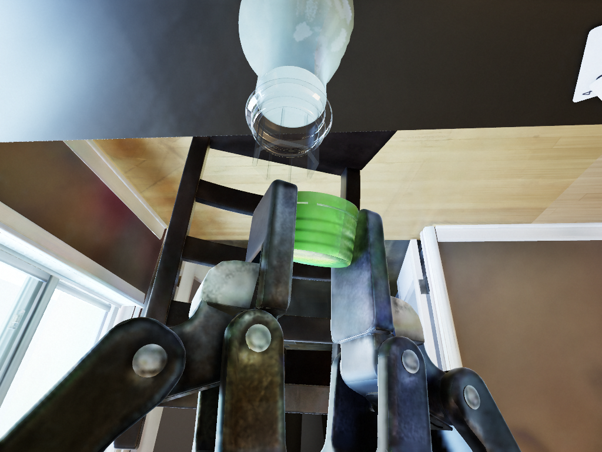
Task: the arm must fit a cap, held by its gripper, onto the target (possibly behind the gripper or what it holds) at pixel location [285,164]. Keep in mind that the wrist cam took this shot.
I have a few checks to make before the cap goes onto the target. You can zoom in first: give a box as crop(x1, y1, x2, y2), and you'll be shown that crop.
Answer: crop(200, 130, 390, 320)
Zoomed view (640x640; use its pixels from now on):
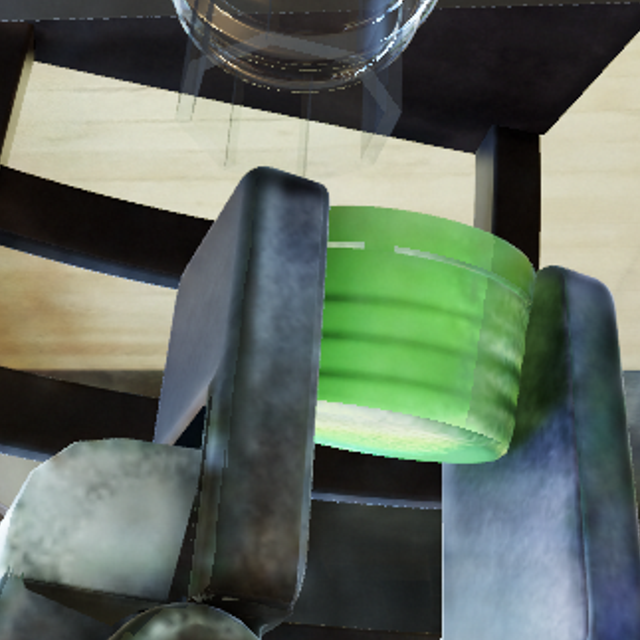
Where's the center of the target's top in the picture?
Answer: (287, 116)
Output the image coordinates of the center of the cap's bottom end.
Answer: (399, 255)
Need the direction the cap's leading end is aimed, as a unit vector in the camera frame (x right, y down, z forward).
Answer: [0.17, -0.96, 0.24]
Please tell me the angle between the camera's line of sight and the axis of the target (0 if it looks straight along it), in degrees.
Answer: 49
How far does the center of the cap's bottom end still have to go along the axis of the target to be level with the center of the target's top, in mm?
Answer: 7.8 mm
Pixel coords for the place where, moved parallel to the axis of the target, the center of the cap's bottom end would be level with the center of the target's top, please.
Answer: (400, 190)
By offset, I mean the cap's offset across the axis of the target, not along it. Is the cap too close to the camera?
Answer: No.
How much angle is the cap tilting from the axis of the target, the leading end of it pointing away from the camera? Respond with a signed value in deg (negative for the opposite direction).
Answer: -17
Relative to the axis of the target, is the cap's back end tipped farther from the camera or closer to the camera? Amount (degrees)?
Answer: 17° farther
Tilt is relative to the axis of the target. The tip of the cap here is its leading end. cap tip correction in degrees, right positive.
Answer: -7
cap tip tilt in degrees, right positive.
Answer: 7
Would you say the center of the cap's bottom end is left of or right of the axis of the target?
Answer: right
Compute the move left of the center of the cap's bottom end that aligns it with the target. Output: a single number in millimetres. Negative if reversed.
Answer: 11.0
